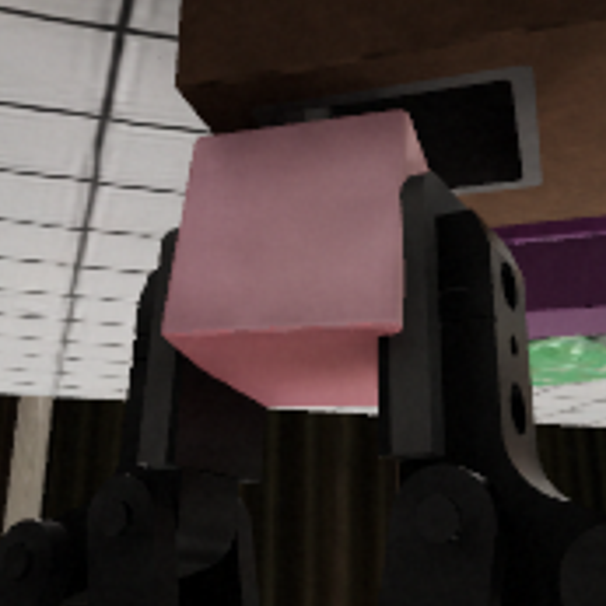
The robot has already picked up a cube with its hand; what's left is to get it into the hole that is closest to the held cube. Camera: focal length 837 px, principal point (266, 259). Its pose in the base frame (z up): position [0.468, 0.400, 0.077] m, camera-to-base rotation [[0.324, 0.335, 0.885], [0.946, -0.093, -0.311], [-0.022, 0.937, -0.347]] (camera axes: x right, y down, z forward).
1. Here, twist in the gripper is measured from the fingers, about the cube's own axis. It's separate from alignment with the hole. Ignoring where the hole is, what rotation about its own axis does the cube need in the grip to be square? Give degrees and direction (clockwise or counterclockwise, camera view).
10.9° counterclockwise
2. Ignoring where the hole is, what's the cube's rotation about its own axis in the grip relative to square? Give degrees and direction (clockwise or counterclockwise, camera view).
10.9° clockwise
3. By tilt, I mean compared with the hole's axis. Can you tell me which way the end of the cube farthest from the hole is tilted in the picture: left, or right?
Left
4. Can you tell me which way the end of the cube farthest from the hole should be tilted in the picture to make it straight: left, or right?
Right
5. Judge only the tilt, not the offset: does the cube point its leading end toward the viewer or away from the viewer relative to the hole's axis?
Away
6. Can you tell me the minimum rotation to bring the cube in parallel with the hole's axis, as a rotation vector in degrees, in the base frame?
[-3, 8, 0]
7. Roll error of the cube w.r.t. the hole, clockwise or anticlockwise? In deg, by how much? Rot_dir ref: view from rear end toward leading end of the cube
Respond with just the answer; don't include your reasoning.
2.5 deg anticlockwise
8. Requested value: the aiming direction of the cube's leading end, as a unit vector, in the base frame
[0.13, 0.05, -0.99]
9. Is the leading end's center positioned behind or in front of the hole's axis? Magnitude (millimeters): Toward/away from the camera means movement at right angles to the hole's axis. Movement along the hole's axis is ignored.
0.8 mm behind
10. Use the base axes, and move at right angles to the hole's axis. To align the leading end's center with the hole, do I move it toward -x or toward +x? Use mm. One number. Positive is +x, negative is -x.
1.8
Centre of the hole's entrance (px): (407, 150)
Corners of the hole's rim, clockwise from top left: (273, 115), (511, 78), (523, 180), (330, 203)
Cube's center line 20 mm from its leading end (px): (317, 293)
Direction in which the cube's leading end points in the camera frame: [0.11, -0.89, 0.45]
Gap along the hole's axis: 4.3 mm
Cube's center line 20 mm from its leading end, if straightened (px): (328, 299)
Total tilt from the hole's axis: 8.0 deg
